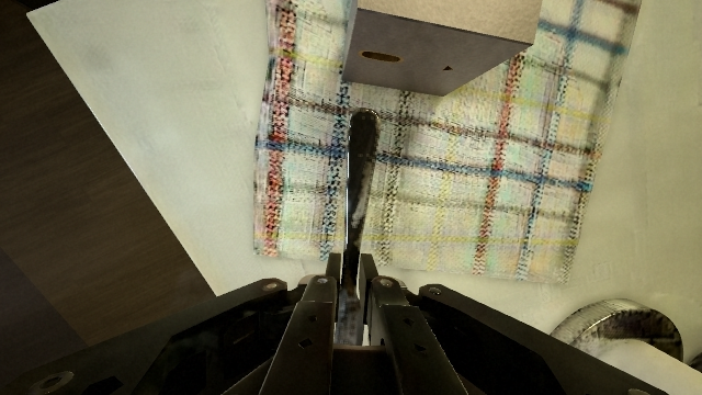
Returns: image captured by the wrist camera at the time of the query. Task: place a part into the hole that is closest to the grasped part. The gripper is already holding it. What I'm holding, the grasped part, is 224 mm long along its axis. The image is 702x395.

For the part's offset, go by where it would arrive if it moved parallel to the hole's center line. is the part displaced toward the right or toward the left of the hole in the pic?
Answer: toward the left
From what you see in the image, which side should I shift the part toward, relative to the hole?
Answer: The right
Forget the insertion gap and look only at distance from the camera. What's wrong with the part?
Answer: Too far from the camera.
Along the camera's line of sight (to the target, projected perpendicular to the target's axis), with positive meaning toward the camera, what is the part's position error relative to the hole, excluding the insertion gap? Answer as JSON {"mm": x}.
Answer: {"mm": -4.0}
